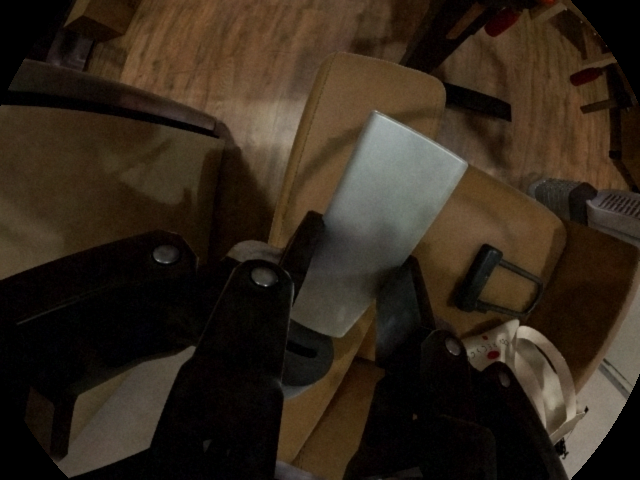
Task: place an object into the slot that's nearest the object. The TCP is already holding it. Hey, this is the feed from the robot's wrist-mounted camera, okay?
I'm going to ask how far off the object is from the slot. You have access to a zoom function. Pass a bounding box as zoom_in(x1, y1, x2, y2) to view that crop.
zoom_in(210, 90, 530, 410)
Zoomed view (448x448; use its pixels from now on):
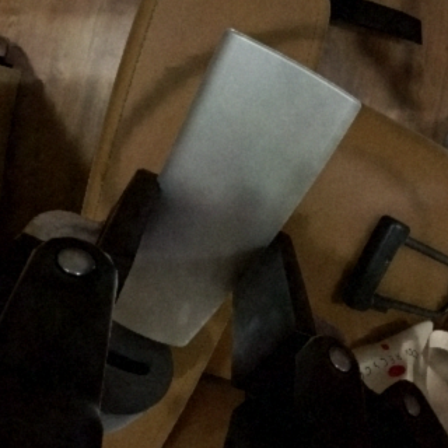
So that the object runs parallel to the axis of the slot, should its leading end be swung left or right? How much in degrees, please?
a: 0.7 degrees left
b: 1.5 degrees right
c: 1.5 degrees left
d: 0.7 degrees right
c
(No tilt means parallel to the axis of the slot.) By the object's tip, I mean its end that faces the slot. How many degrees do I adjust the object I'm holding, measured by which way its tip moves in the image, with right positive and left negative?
-1.5°
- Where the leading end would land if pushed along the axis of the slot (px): [117, 360]
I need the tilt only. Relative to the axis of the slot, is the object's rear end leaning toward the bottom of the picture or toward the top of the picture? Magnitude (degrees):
Up, 1.5 degrees
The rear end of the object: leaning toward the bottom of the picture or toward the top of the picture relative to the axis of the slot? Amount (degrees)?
Up, 1.5 degrees
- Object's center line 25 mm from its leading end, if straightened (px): [175, 281]
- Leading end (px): [144, 324]
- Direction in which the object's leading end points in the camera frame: [-0.35, 0.75, 0.56]
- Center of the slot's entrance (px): [115, 354]
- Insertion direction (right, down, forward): [-0.38, 0.73, 0.58]
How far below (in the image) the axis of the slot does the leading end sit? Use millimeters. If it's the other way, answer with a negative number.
2.4
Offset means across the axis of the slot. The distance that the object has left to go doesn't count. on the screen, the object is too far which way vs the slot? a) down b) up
a
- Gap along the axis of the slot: 30.7 mm
